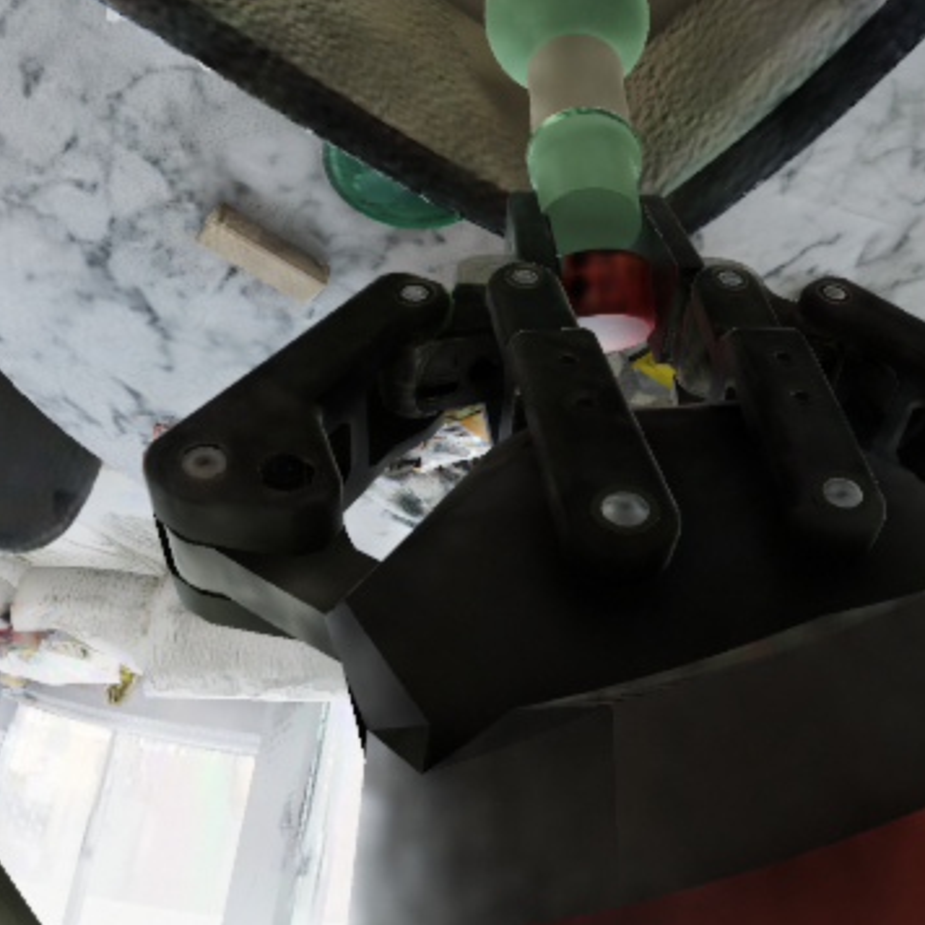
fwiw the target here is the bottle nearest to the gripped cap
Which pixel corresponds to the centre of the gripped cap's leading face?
x=593, y=274

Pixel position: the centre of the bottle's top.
x=589, y=227

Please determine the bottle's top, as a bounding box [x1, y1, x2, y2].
[537, 188, 641, 263]

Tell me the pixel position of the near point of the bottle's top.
x=586, y=187

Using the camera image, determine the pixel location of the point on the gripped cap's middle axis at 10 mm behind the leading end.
x=597, y=319

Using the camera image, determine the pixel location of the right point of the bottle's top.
x=642, y=222

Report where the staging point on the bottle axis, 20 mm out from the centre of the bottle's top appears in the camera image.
x=595, y=301

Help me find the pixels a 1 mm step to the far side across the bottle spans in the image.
3.5

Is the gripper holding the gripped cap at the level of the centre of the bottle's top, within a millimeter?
no

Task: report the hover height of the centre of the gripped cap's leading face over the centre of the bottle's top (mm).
7.4 mm

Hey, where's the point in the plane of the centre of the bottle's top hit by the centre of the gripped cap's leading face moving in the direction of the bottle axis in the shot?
x=591, y=249

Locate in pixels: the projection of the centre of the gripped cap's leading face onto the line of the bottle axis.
x=591, y=253

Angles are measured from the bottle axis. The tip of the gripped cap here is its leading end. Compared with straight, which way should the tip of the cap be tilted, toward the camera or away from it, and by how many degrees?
Away from the camera, 16.3°

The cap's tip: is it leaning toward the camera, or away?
toward

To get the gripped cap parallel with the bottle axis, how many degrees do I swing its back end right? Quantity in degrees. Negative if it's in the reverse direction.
-1.5

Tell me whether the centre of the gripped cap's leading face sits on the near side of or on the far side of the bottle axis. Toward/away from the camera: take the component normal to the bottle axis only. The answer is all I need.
far side

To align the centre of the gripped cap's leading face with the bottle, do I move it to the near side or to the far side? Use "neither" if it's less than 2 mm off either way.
near side
